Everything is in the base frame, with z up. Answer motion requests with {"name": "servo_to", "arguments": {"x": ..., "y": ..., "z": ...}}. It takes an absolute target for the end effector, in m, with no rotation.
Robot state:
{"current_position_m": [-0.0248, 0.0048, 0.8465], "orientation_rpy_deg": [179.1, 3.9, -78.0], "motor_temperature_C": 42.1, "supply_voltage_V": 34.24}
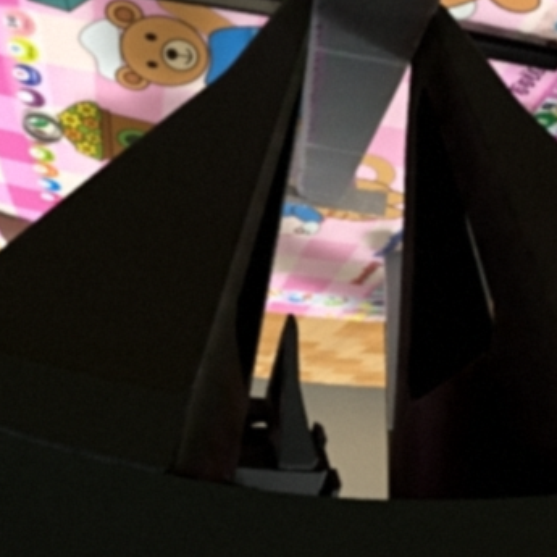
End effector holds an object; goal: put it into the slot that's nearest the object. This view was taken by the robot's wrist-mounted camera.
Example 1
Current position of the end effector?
[-0.0248, 0.0048, 0.8465]
